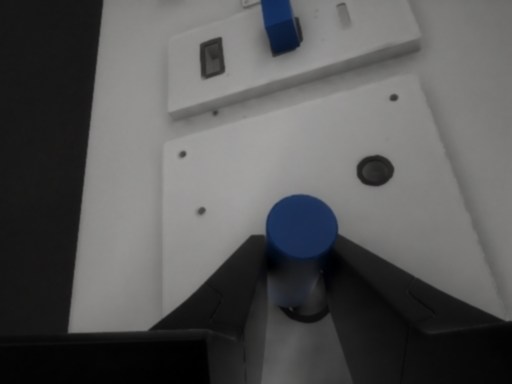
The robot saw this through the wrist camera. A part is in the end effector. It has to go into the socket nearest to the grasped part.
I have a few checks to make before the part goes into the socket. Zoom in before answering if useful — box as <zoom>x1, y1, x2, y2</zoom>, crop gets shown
<zoom>160, 154, 390, 384</zoom>
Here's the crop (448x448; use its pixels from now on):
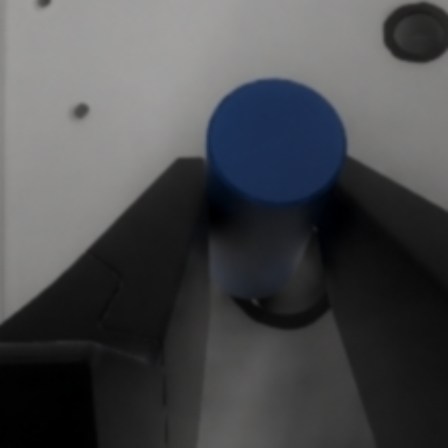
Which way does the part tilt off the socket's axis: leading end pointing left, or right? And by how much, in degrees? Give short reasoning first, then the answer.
Leading end at [250, 252]
30 mm back along its center line: [263, 194]
If it were straight, that would be at [199, 208]
The difference has a component of 61.7 px right
At about 7.06 px/mm, that's 61.7 / 7.06 = 8.7 mm
Its tail end leans asin(8.7 / 30) = 17° that way, so its leading end points left
Answer: left, 17°
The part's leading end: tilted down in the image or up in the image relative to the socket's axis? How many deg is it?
down, 3°
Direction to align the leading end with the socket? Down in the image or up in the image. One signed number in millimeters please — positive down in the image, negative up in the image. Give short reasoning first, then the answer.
Leading end at [250, 252], socket at [284, 263]
Gap along the axis ≈ 4.2 mm
Pushed straight in, it lands at [255, 256]
Its miss has a component of 8.2 px up in the image
Scale that way ≈ 5.77 px/mm
Offset = 8.2 / 5.77 = 1.4 mm
Answer: 1.4
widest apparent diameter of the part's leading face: 96 px
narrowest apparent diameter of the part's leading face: 92 px
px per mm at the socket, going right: 5.7
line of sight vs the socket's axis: 15°
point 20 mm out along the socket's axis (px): [258, 238]
